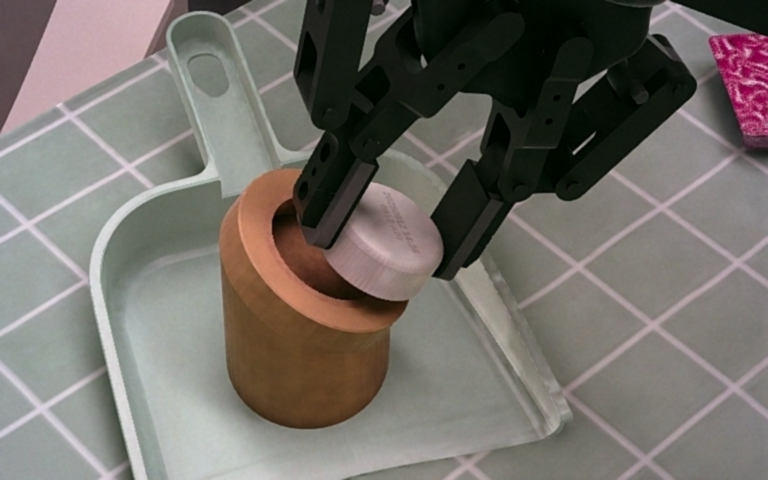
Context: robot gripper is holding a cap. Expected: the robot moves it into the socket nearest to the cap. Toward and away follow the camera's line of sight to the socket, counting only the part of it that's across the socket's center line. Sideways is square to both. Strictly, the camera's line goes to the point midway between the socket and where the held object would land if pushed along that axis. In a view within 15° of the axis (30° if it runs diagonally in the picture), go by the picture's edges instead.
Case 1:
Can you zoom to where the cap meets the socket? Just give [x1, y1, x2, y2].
[210, 80, 530, 400]
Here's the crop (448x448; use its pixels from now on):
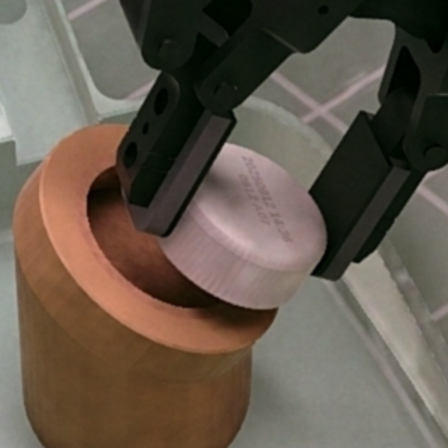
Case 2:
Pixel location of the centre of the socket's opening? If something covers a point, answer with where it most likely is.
(164, 234)
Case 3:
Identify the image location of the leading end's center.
(223, 245)
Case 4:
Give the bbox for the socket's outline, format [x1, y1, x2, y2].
[86, 163, 240, 308]
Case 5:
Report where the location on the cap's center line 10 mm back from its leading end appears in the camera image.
(243, 217)
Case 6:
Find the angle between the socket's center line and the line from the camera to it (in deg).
50.0
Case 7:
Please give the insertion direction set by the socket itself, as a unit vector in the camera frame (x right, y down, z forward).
[-0.52, 0.58, 0.62]
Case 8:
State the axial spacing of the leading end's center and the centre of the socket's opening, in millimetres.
6.2
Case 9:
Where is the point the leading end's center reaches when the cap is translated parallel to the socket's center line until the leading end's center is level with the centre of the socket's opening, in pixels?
(210, 260)
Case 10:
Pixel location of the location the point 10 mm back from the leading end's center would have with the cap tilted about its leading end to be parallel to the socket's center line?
(245, 221)
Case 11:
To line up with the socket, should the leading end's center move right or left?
left
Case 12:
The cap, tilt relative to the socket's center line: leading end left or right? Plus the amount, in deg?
5.3 degrees right
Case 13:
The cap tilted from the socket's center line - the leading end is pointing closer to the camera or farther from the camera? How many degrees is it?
6.3 degrees closer
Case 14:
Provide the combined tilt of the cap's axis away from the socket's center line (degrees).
8.2
